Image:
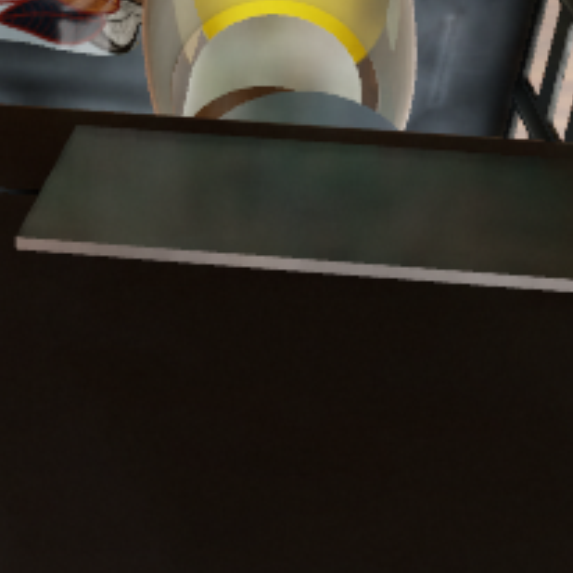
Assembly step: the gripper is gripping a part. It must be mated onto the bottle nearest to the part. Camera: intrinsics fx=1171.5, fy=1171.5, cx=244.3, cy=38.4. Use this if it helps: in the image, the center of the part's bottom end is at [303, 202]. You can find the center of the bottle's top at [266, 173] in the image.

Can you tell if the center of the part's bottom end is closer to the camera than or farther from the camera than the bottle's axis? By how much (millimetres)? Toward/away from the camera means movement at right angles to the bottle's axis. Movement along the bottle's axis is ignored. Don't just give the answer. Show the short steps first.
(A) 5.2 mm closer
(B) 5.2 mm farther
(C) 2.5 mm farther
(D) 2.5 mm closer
Leading end at [303, 202], bottle at [266, 173]
Gap along the axis ≈ 10.9 mm
Pushed straight on, it lands at [304, 161]
Its miss has a component of 15.7 px closer to the camera
Scale that way ≈ 6.33 px/mm
Offset = 15.7 / 6.33 = 2.5 mm
=> D
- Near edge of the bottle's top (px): [272, 88]
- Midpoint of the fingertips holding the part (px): [304, 190]
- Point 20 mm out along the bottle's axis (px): [258, 255]
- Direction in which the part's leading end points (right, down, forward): [0.06, -0.40, 0.91]
